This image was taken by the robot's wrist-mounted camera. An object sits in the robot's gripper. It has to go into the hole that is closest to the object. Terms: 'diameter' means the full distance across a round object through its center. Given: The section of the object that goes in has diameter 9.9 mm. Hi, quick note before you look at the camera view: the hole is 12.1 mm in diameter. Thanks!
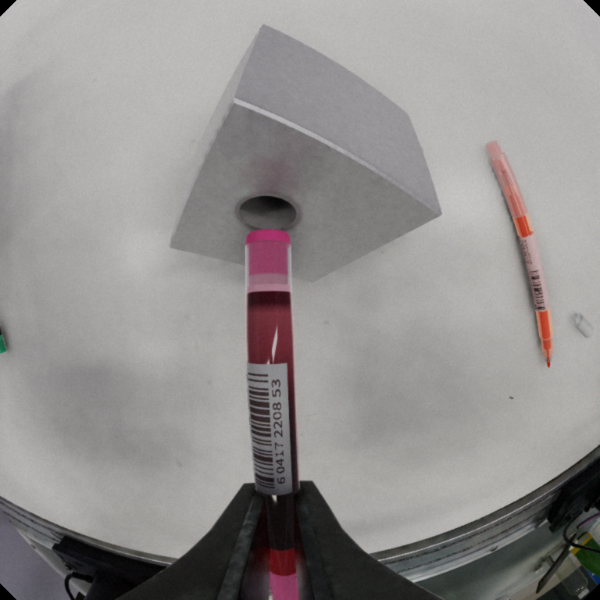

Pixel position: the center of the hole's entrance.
(267, 213)
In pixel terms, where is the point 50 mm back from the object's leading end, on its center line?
(275, 458)
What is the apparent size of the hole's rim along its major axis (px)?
57 px
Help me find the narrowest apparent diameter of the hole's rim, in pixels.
33 px
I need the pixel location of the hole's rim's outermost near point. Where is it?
(268, 196)
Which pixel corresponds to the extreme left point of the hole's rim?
(238, 212)
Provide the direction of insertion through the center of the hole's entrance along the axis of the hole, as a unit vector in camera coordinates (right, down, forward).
[0.01, -0.95, 0.31]
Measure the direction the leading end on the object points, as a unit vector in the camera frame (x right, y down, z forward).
[-0.03, -1.00, 0.07]
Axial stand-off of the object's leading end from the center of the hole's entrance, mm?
2.6 mm
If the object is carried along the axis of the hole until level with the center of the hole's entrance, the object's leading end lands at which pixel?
(268, 225)
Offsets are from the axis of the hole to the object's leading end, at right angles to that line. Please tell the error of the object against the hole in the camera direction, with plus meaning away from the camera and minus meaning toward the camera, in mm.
+4.3 mm
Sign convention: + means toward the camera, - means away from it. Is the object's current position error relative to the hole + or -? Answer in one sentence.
The error is -.
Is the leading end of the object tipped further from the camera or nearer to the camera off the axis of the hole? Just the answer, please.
Nearer
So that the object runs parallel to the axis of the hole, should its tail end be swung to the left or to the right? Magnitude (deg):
Left, 4°
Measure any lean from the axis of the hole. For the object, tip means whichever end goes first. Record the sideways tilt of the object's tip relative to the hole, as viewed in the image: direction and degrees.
Left, 4°
